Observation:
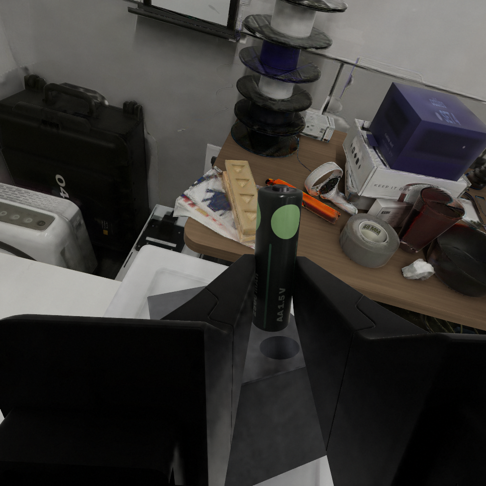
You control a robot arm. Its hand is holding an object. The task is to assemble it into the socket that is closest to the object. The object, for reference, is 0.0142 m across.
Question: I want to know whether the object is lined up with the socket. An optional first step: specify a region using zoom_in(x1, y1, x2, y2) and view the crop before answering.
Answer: zoom_in(150, 140, 410, 400)
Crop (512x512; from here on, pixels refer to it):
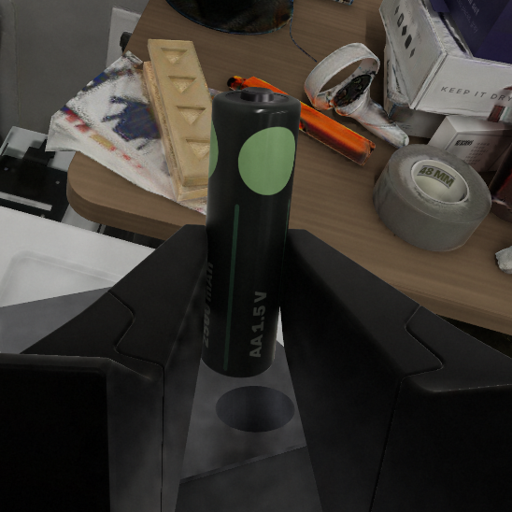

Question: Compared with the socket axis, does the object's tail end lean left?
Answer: no

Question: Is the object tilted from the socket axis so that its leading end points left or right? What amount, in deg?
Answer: left, 6°

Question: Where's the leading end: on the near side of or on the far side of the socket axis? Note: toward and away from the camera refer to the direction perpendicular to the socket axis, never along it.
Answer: far side

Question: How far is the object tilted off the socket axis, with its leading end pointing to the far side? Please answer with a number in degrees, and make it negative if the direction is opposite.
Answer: 6

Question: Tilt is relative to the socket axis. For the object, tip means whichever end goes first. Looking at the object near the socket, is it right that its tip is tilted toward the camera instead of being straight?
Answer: No

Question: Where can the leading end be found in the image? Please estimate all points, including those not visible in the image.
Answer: (236,356)

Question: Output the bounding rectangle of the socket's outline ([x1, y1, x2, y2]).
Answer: [215, 385, 294, 432]

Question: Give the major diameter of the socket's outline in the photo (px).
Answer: 79 px

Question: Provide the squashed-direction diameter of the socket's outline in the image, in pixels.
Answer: 46 px

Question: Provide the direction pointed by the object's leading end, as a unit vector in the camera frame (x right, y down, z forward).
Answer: [-0.03, 0.93, 0.37]

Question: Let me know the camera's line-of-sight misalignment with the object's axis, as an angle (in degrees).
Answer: 55°

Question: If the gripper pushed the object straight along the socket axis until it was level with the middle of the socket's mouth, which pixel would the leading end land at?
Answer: (237,402)
